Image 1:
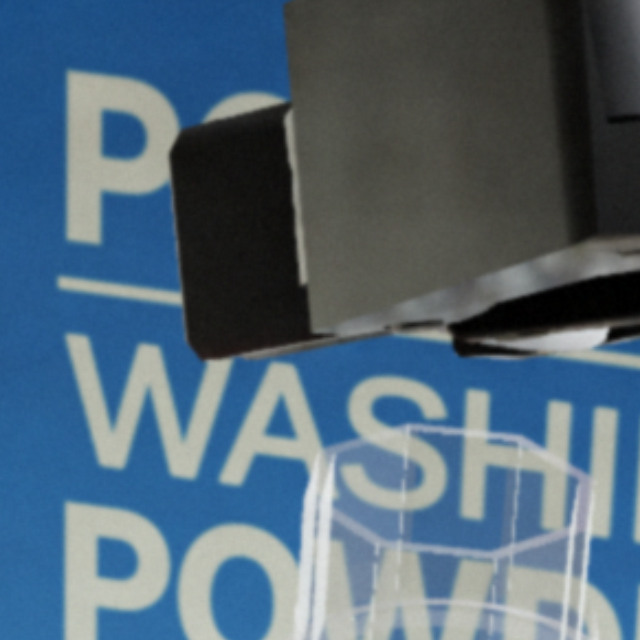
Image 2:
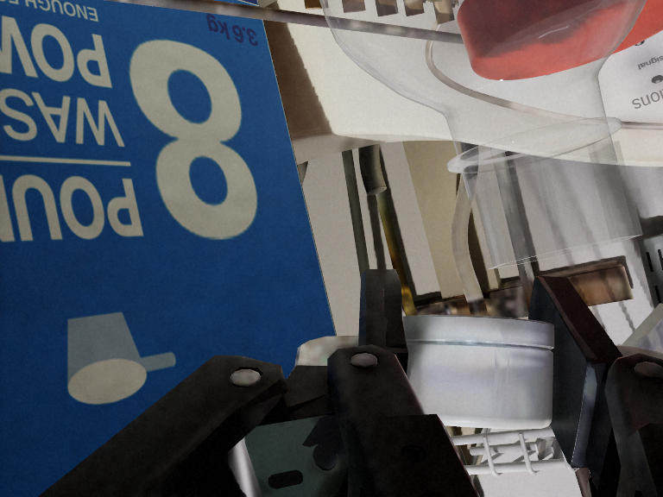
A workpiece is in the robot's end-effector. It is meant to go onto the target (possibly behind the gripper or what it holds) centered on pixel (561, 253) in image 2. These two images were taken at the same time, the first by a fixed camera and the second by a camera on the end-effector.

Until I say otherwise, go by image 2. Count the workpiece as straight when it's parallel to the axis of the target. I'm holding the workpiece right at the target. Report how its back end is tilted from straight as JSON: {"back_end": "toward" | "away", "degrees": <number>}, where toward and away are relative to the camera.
{"back_end": "toward", "degrees": 7}
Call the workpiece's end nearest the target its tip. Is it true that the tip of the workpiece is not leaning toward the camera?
Yes
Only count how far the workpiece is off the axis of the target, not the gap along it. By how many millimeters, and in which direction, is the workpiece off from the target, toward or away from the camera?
15.2 mm away from the camera
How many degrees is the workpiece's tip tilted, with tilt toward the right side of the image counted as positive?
14°
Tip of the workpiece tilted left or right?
Right
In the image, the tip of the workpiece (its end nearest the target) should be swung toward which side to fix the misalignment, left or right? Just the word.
left
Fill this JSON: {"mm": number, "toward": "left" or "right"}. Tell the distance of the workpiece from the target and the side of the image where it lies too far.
{"mm": 18.5, "toward": "left"}
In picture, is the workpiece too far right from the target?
No
